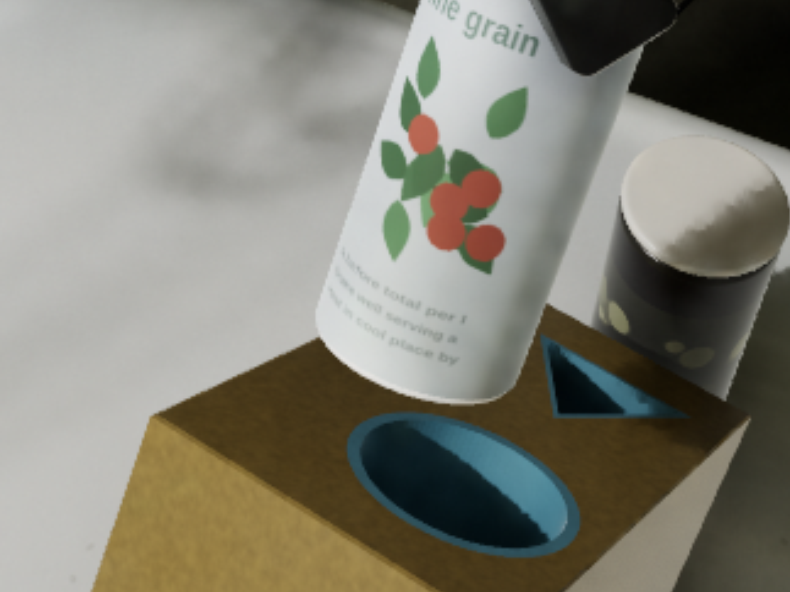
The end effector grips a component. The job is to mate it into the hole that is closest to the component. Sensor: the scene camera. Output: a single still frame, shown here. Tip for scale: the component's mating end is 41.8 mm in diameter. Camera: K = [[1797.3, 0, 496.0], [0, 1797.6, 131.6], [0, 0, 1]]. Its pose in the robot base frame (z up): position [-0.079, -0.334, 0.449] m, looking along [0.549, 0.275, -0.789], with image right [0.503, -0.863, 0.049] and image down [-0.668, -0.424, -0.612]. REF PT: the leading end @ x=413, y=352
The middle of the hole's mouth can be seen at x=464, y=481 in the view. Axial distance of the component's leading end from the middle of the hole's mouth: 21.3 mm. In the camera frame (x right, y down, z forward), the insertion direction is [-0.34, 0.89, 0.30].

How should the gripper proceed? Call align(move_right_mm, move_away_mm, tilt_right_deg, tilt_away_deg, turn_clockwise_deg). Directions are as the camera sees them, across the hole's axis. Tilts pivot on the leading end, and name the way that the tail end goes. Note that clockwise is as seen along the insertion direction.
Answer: align(18.6, -0.9, 0, 0, 0)
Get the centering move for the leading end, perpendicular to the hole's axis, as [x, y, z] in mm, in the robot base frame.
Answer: [3.2, -18.2, -2.4]
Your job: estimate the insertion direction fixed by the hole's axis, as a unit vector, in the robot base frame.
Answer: [-0.60, 0.00, -0.80]
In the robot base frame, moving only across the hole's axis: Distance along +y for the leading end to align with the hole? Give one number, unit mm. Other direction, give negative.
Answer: -18.2
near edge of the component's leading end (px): x=393, y=394
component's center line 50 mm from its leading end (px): x=499, y=122
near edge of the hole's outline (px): x=446, y=534
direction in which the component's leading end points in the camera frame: [-0.34, 0.89, 0.30]
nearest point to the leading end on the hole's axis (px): x=501, y=389
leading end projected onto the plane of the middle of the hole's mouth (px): x=378, y=444
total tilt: 0°
